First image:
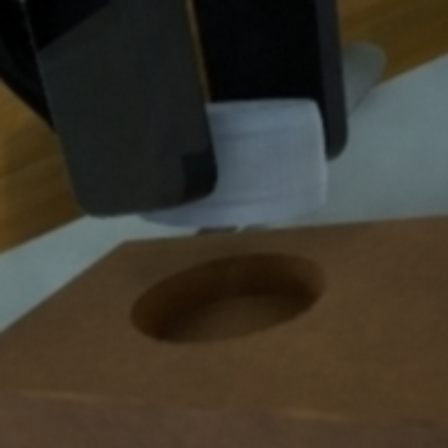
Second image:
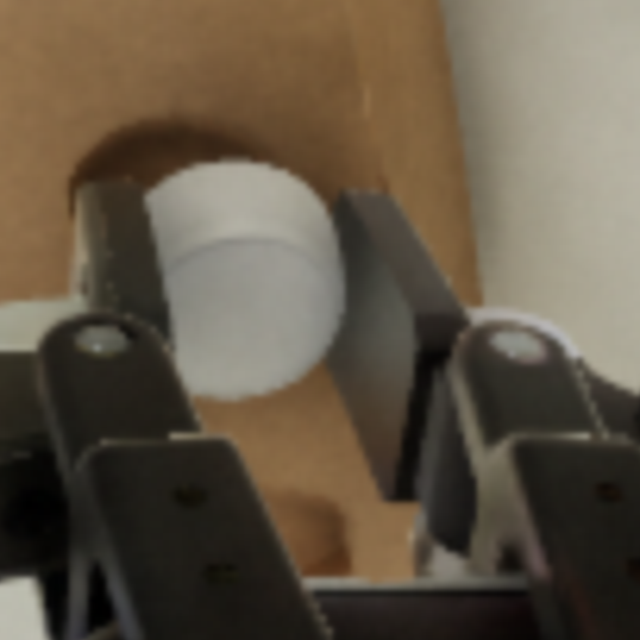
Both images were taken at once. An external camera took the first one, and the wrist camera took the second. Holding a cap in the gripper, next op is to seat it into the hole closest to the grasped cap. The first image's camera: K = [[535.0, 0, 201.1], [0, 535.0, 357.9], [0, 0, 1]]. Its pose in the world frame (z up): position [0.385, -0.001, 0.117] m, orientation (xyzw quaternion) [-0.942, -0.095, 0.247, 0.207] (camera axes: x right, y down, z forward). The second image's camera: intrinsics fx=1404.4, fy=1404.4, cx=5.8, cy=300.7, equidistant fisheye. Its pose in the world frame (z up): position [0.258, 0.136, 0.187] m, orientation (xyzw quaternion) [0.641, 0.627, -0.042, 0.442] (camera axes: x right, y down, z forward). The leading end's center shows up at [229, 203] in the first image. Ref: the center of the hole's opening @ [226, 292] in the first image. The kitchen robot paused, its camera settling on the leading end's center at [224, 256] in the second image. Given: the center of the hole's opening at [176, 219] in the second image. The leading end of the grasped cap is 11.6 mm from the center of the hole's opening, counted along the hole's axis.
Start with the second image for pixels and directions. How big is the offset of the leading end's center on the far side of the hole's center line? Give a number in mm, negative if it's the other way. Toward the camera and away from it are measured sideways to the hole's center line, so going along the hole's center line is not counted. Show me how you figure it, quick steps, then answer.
The second image: leading end at [224, 256], hole at [176, 219]
The first image: leading end at [229, 203], hole at [226, 292]
Let g be the gap along the axis, d the offset away from the second image's camera, and s the offset to the right in the second image
s ≈ 6.2 mm
In the second image it looks 4.5 mm out along the axis: 0.48 g + 0.88 d - 0.03 s = 4.5
In the first image it looks 12.8 mm out along the axis: 0.92 g - 0.24 d + 0.31 s = 12.8
Solving: g = 11.6 mm, d = -1.0 mm
Answer: -1.0

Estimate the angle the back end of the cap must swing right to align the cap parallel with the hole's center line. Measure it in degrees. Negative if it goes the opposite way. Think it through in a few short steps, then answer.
Leading end at [224, 256]
10 mm back along its center line: [236, 304]
If it were straight, that would be at [226, 298]
The difference has a component of 9.3 px right
At about 8.36 px/mm, that's 9.3 / 8.36 = 1.1 mm
Its back end leans asin(1.1 / 10) = 6° that way, so its leading end points left
Answer: -6

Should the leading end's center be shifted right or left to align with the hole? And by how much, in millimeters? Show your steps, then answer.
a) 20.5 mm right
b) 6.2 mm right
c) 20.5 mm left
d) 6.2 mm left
Leading end at [224, 256], hole at [176, 219]
Gap along the axis ≈ 11.6 mm
Pushed straight in, it lands at [222, 212]
Its miss has a component of 46.8 px right
Scale that way ≈ 7.53 px/mm
Offset = 46.8 / 7.53 = 6.2 mm
Answer: d

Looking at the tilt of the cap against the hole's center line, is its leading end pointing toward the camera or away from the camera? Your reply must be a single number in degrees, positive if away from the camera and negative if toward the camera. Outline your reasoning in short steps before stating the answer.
If it were straight, the cap would be seen about 30° from end-on
It's seen about 36° from end-on
Its back end leans 36 - 30 = 6° away from the camera, so its leading end points toward the camera
Answer: -6
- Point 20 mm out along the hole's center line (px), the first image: [198, 156]
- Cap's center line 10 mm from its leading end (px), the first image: [225, 130]
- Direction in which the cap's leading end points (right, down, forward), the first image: [0.07, 0.88, 0.47]
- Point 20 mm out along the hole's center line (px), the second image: [175, 299]
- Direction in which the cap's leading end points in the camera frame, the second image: [-0.01, -0.60, 0.80]
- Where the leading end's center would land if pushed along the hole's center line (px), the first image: [242, 274]
